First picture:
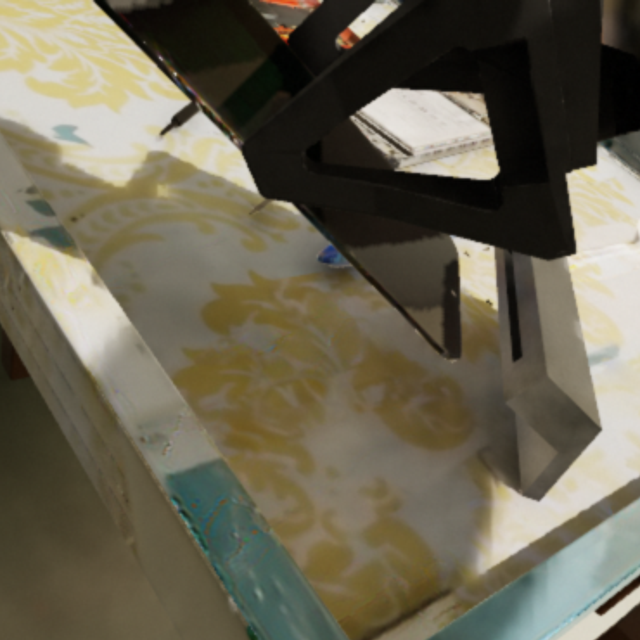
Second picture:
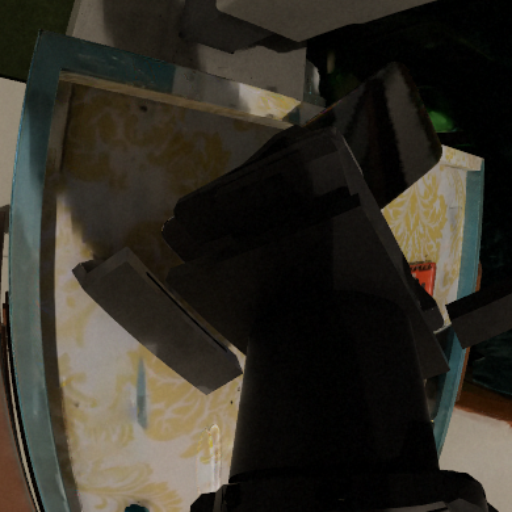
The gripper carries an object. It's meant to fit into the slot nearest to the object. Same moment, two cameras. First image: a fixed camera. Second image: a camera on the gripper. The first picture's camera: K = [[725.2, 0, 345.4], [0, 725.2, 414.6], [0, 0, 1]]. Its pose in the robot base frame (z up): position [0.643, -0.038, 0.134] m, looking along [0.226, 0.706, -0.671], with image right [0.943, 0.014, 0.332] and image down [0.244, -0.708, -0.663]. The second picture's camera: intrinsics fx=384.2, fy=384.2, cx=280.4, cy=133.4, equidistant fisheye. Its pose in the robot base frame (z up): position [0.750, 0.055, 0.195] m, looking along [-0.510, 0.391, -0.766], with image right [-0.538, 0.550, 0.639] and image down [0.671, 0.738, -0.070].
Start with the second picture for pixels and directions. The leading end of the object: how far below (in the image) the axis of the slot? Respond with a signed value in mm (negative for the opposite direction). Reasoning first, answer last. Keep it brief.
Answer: Leading end at (195, 275), slot at (189, 316)
Gap along the axis ≈ 16.8 mm
Pushed straight in, it lands at (172, 291)
Its miss has a component of 30.6 px toward the top of the picture
Scale that way ≈ 1.78 px/mm
Offset = 30.6 / 1.78 = 17.2 mm
So: -17.2

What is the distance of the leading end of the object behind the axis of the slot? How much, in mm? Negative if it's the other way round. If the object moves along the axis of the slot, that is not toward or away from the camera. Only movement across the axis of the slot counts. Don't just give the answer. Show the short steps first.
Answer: The second picture: leading end at (195, 275), slot at (189, 316)
The first picture: leading end at (458, 303), slot at (511, 295)
Let g be the gap along the axis, d the offset away from the second picture's camera, and s the offset downward in the second picture
s ≈ -17.2 mm
In the second picture it looks 16.3 mm out along the axis: 0.96 g + 0.29 d + 0.01 s = 16.3
In the first picture it looks -14.4 mm across the axis (right is positive): -0.62 d + 0.79 s = -14.4
Solving: g = 16.8 mm, d = 1.3 mm
So: 1.3

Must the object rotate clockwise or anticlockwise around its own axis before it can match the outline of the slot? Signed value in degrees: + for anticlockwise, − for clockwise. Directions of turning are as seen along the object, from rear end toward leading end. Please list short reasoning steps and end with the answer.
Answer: Across its leading end, its midline runs from (160, 237) to (227, 307)
Matched to the slot, that would run from (160, 237) to (227, 307)
So it's rolled about 0°
So: 0

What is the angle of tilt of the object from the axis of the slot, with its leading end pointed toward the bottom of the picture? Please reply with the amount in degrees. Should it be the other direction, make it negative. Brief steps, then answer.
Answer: Leading end at (195, 275)
50 mm back along its center line: (268, 225)
If it were straight, that would be at (268, 224)
The difference has a component of 1.1 px toward the bottom of the picture
At about 1.81 px/mm, that's 1.1 / 1.81 = 0.6 mm
Its rear end leans asin(0.6 / 50) = 1° that way, so its leading end points toward the top of the picture
So: -1

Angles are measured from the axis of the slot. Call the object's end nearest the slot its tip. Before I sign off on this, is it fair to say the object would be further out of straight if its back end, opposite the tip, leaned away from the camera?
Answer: No

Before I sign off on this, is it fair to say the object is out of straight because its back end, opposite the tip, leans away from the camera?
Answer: No
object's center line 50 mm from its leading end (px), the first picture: (363, 198)
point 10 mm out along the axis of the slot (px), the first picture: (494, 277)
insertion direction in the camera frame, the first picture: [0.71, 0.57, 0.42]
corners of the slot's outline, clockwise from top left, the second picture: (146, 270), (226, 349), (227, 353), (146, 274)
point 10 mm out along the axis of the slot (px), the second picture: (203, 307)
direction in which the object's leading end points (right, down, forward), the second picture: [-0.81, 0.57, -0.10]
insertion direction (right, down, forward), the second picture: [-0.81, 0.56, -0.18]
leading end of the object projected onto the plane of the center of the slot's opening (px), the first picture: (489, 333)

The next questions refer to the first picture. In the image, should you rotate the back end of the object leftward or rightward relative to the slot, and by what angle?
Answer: Leftward, 3°
